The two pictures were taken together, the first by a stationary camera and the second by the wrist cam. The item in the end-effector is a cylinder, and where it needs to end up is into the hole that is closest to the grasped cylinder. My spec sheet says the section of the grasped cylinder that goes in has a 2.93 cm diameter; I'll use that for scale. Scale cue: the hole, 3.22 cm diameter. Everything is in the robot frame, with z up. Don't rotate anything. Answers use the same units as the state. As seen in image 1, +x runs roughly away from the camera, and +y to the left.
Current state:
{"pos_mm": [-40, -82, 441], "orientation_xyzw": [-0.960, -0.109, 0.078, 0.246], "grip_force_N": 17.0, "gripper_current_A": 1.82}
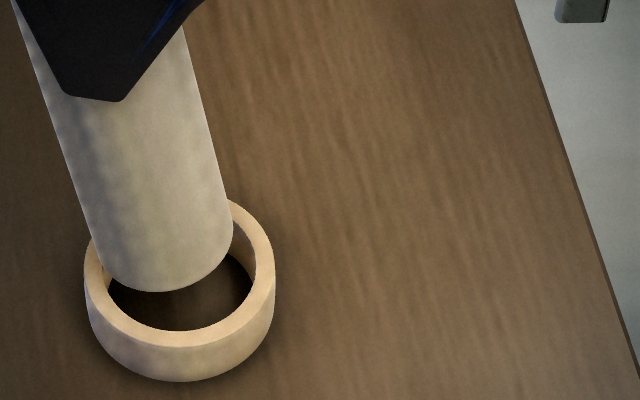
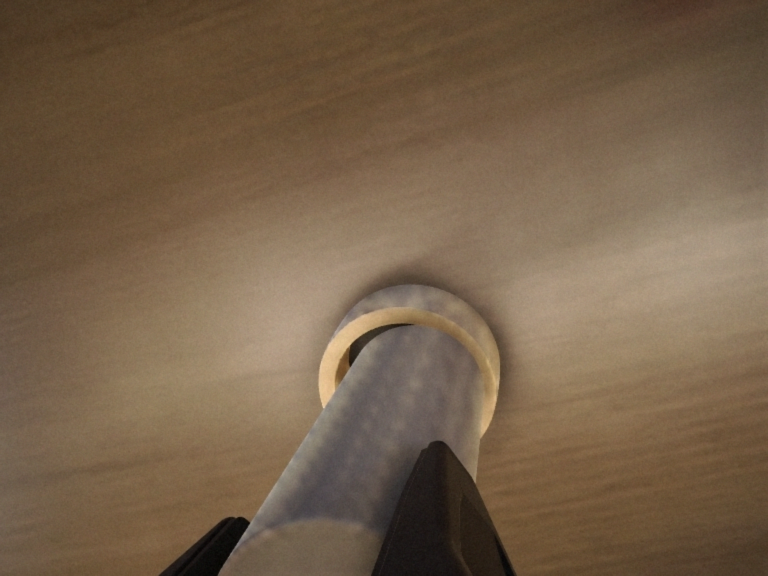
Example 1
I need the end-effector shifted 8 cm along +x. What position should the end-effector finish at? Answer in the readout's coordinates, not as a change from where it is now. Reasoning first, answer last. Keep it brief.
Now at [-40, -82, 441]
Move by [80, 0, 0]
x: -40 + 80 = 40
y: -82 + 0 = -82
z: 441 + 0 = 441
Answer: [40, -82, 441]

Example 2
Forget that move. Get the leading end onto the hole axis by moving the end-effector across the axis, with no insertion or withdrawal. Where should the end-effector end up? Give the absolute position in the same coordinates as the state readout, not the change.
[-44, -85, 441]

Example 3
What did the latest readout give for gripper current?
1.82 A
